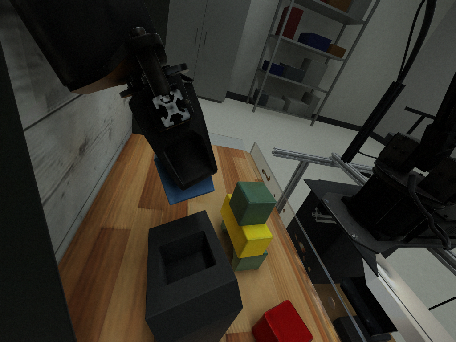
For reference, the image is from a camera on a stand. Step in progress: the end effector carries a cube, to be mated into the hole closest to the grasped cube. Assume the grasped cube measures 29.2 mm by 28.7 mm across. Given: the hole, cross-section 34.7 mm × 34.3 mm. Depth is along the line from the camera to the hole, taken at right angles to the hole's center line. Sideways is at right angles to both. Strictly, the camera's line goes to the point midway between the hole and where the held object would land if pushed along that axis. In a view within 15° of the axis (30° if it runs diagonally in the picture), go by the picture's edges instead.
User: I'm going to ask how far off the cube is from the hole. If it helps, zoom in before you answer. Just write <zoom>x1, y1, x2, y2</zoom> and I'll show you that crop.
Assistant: <zoom>100, 130, 290, 320</zoom>
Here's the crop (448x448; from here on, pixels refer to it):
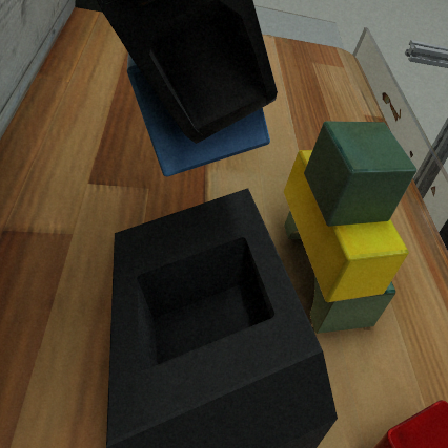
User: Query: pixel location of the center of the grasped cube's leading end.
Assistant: (211, 140)
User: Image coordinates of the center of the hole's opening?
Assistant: (200, 294)
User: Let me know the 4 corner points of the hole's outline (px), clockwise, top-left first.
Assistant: (136, 275), (245, 236), (275, 316), (139, 372)
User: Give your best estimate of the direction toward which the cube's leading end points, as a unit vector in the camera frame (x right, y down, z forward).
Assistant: [0.18, 0.91, 0.38]
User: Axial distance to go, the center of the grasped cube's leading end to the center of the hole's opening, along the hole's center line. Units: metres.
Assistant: 0.0367 m
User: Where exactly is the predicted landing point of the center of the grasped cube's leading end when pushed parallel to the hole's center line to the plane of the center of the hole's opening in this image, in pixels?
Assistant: (239, 240)
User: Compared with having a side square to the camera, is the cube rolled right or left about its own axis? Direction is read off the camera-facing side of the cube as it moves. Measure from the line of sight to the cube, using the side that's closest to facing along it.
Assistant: Right
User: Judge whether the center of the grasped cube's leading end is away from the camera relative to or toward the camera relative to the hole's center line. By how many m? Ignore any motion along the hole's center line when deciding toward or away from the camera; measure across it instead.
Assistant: 0.0161 m away
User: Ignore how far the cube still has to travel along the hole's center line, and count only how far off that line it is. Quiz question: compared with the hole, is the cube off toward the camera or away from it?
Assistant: Away from it
